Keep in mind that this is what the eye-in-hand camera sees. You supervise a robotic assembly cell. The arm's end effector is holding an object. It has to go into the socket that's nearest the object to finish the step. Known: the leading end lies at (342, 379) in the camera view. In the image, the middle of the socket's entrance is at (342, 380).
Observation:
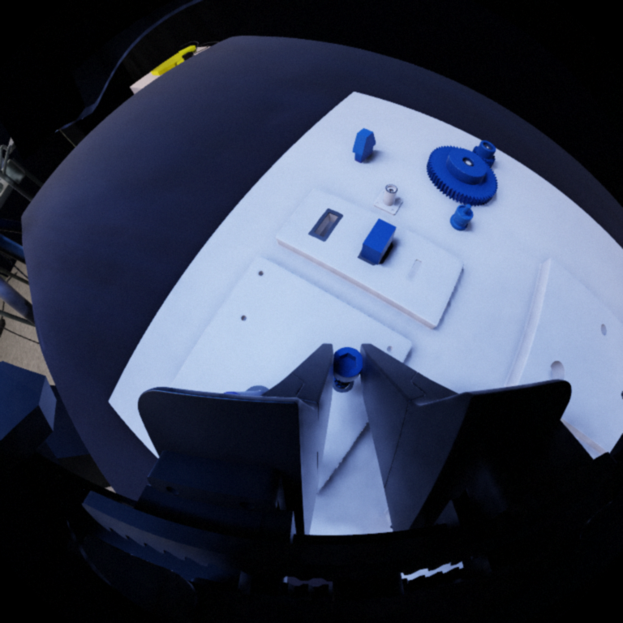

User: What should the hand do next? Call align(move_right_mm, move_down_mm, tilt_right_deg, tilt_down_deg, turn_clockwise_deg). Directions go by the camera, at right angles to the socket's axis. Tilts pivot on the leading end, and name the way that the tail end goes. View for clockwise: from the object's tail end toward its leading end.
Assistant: align(0.2, 0.1, -4, 13, 0)
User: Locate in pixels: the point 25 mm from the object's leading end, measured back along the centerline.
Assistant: (346, 364)
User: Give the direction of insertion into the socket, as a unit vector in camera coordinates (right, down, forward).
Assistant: [0.10, 0.27, 0.96]
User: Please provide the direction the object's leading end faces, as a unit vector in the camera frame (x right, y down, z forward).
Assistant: [0.03, 0.48, 0.88]
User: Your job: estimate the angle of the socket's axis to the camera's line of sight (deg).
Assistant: 1°
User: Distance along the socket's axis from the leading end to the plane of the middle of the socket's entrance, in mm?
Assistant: Can't tell exactly from nearly end-on: about 5 to 21 mm. A side view would help.
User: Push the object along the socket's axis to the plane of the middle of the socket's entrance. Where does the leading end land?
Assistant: (342, 380)
